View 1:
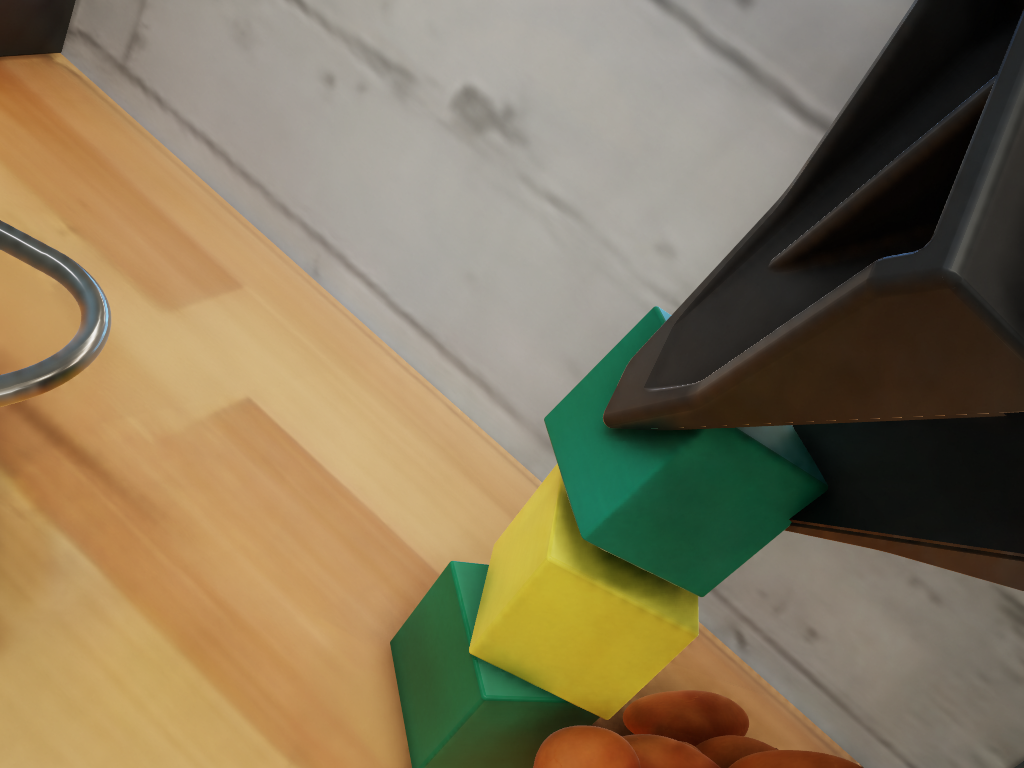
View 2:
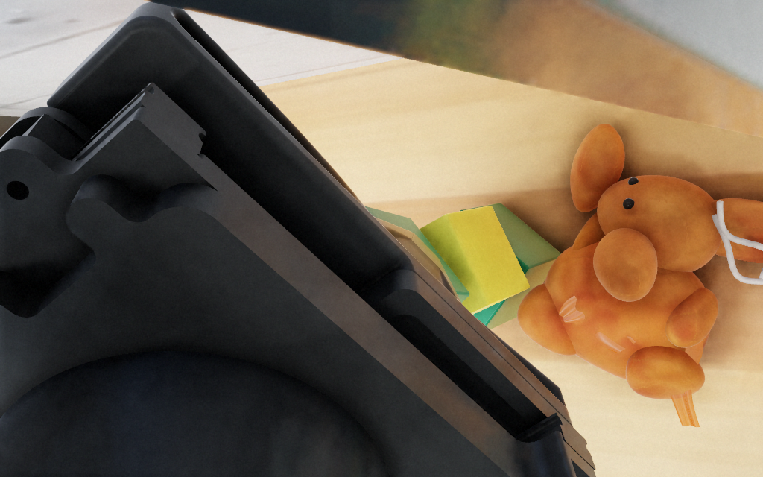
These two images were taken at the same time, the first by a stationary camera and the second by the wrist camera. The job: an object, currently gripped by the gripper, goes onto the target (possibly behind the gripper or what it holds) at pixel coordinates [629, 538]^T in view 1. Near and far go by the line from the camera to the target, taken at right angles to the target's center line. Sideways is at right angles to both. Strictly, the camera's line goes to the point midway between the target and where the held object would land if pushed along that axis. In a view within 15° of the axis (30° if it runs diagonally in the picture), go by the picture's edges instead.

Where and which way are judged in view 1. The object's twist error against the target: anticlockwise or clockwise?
The twist error is anticlockwise.

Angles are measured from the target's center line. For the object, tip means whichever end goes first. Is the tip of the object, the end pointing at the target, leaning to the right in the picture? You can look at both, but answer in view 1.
No

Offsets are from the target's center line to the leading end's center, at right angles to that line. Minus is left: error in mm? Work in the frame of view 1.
-4.8 mm

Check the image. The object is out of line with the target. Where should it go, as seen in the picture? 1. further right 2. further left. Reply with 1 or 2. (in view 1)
1

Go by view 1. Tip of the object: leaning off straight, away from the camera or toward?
Toward

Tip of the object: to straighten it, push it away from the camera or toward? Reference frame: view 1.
Away

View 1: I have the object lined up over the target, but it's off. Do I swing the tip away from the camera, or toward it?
Away from the camera.
